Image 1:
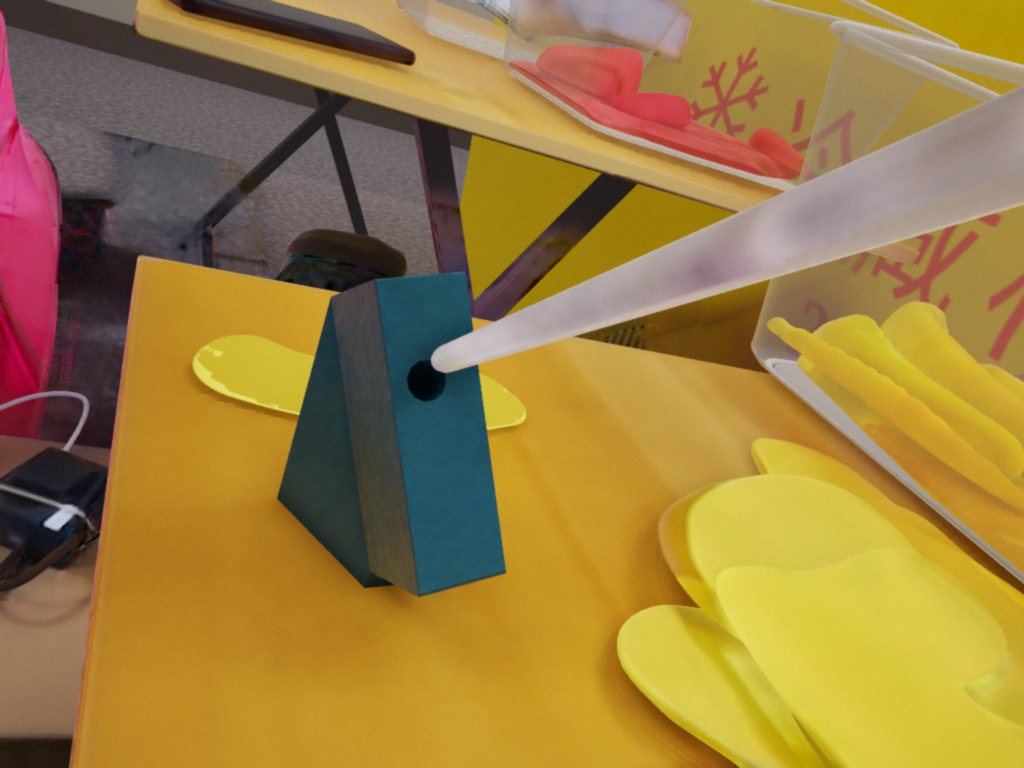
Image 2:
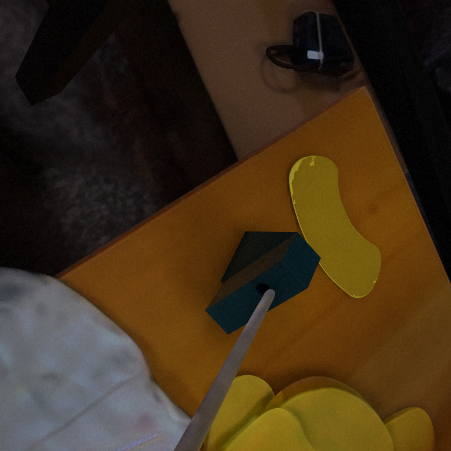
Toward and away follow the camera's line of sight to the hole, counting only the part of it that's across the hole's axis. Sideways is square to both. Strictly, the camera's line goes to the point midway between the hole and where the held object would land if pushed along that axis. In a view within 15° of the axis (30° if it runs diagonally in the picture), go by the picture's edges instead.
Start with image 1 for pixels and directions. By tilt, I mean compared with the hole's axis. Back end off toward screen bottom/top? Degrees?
Toward screen top, 5°
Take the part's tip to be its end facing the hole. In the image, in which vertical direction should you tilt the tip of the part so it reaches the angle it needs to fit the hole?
Up
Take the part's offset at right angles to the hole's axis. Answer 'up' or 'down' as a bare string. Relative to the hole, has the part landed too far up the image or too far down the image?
up
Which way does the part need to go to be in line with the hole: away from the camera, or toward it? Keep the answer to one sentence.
It needs to go toward the camera.
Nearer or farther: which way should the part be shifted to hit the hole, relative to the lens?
Nearer
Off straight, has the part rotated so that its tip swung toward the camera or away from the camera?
Away from the camera
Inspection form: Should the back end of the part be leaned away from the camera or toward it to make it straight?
The back end should be leaned 2° away from the camera.
